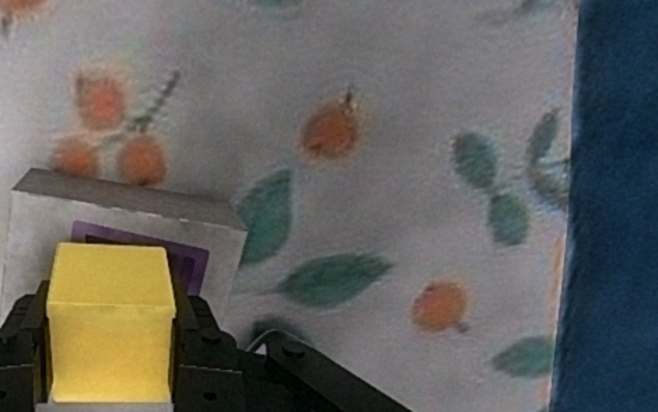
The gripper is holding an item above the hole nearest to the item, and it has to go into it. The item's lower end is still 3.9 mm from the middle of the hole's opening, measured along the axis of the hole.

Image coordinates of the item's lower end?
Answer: [112, 289]
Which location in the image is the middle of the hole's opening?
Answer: [130, 296]
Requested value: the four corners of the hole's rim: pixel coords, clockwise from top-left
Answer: [83, 234], [197, 253], [173, 354], [67, 337]
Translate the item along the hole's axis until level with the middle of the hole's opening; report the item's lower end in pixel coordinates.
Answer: [113, 284]
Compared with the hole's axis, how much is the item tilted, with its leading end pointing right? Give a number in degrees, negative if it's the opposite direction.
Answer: -1
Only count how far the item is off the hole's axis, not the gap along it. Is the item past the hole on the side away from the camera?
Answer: No
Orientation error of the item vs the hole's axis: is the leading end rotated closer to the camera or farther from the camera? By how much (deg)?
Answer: Closer, 6°
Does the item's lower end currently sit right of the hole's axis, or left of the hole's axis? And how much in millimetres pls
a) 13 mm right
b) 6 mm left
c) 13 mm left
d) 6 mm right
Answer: b
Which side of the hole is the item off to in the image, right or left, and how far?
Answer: Left, 6 mm
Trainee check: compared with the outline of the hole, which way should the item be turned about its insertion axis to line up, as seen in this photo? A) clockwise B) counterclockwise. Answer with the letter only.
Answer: A
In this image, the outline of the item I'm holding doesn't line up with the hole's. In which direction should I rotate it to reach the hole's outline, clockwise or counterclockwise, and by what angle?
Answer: Clockwise, 10°.
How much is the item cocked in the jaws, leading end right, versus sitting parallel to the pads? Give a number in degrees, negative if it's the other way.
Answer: 0
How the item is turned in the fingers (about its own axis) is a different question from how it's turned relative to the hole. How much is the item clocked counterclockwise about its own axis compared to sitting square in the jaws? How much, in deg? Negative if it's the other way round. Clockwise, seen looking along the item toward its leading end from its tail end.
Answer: 1
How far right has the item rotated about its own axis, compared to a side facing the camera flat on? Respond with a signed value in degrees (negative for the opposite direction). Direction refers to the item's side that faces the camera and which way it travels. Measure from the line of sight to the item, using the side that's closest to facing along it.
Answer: -2
